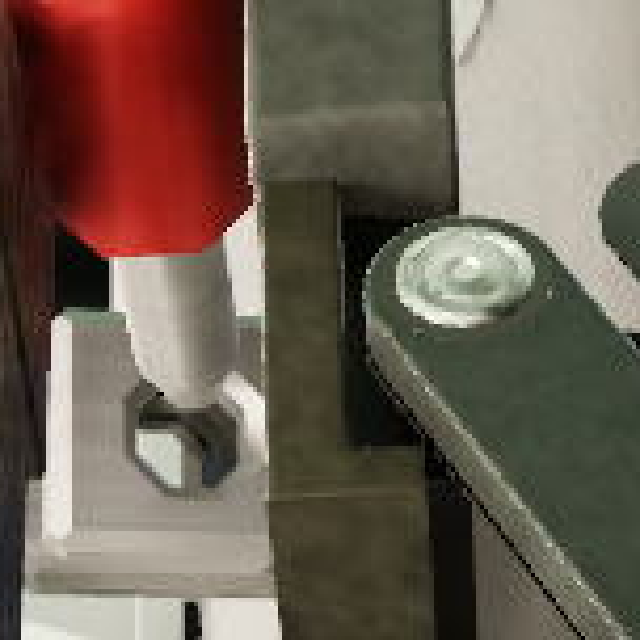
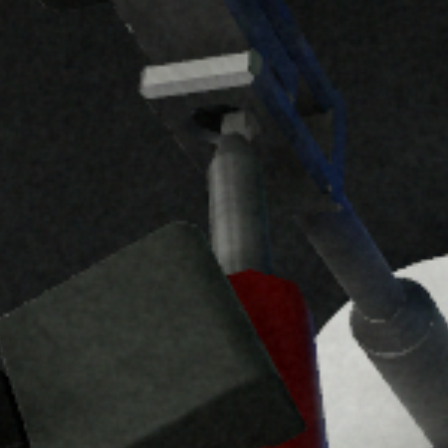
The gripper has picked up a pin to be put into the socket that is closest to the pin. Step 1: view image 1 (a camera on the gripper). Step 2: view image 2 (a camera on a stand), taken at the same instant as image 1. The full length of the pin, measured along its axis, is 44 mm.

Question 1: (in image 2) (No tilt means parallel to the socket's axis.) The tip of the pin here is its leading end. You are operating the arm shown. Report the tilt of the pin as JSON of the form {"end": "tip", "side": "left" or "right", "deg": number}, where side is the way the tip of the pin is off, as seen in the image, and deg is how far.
{"end": "tip", "side": "left", "deg": 6}
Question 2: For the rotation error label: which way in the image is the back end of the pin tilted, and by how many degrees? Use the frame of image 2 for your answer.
Right, 6°
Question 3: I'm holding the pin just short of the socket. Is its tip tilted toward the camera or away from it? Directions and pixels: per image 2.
Away from the camera.
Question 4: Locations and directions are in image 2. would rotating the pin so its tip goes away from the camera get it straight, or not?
no
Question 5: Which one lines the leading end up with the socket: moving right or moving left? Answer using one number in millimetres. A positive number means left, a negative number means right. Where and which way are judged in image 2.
1.2
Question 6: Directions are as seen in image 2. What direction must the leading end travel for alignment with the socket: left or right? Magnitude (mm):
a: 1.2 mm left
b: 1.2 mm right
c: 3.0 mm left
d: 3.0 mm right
a
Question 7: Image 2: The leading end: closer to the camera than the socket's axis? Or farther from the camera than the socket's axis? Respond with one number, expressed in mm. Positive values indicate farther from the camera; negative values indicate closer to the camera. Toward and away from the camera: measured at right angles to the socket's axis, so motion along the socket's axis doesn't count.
-1.0
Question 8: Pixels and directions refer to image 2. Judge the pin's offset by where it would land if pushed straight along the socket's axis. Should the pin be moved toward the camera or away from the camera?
away from the camera
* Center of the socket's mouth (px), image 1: [194, 428]
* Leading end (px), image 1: [194, 387]
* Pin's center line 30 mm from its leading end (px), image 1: [133, 51]
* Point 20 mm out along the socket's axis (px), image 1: [285, 325]
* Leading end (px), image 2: [232, 141]
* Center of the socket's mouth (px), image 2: [222, 124]
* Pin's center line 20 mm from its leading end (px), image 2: [244, 298]
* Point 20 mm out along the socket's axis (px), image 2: [203, 319]
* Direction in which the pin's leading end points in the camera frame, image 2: [0.01, -0.64, 0.77]
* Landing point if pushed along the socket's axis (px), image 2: [234, 119]
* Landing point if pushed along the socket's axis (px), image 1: [185, 398]
